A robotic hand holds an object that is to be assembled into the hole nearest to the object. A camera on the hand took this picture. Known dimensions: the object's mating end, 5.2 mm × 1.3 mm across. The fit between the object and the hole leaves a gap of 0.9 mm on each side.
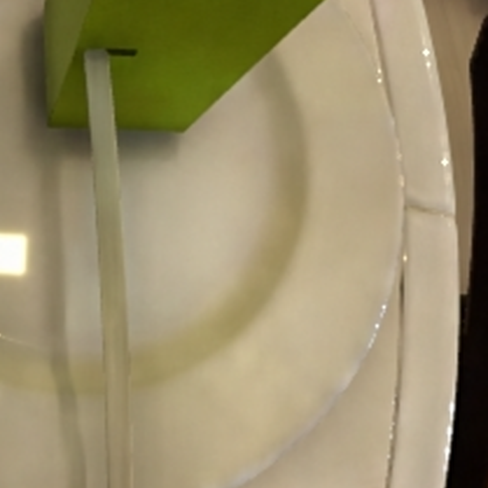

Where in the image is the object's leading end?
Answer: (95, 50)

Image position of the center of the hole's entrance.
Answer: (120, 52)

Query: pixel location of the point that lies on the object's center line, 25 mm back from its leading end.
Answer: (104, 168)

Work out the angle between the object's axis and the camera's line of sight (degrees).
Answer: 63°

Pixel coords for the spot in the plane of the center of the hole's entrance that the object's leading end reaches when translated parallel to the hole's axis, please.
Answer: (95, 45)

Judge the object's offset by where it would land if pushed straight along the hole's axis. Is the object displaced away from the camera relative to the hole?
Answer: No

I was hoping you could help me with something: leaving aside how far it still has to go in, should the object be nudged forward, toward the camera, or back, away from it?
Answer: back

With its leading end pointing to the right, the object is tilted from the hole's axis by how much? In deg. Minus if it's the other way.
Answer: 0

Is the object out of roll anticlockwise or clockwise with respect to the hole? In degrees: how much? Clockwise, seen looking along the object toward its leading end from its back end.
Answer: Hard to tell from this view: somewhere between 5° clockwise and 38° anticlockwise. I'd look again from closer, or from another side.

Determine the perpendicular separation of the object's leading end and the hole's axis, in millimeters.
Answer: 6 mm
